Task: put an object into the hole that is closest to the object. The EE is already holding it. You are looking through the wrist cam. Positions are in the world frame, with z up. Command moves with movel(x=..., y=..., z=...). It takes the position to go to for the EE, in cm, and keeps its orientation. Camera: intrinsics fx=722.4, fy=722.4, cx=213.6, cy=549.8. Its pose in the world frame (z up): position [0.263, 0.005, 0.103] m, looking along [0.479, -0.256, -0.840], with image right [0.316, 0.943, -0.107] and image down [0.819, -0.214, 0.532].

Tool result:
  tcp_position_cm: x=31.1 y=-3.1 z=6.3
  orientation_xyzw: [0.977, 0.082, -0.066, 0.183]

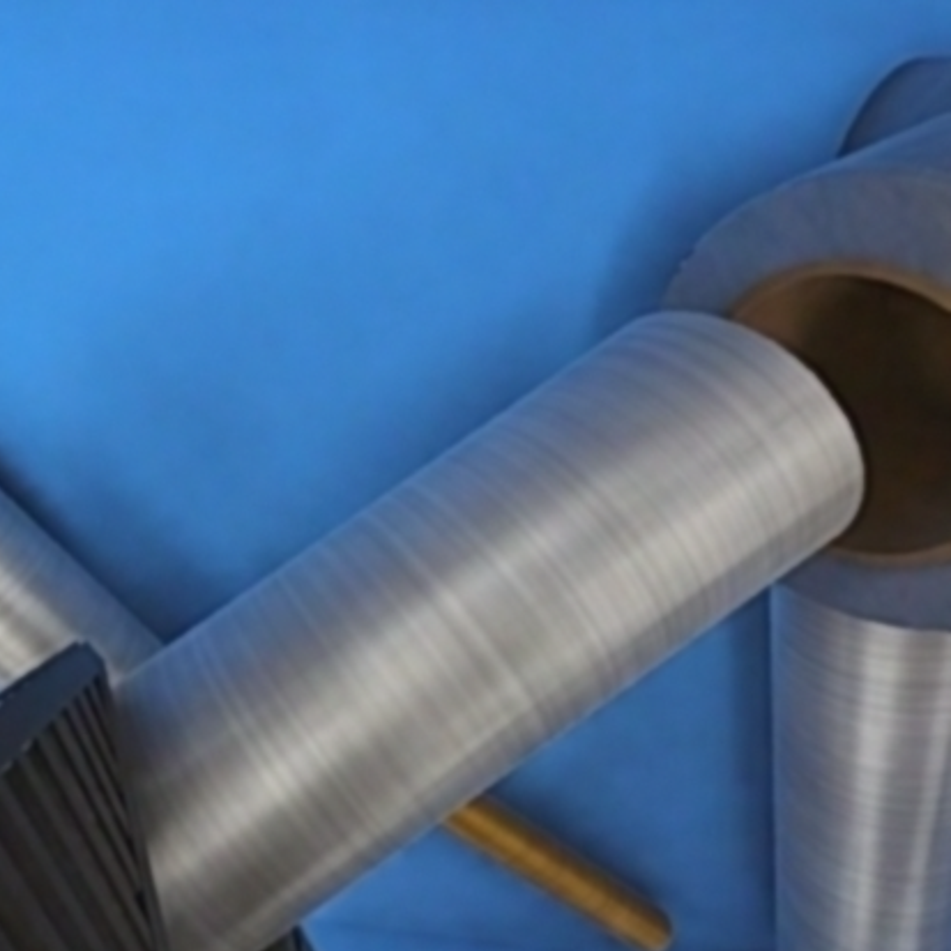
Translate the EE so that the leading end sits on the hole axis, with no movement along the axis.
movel(x=31.4, y=-3.0, z=6.5)

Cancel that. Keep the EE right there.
movel(x=31.1, y=-3.1, z=6.3)

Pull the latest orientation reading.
[0.977, 0.082, -0.066, 0.183]
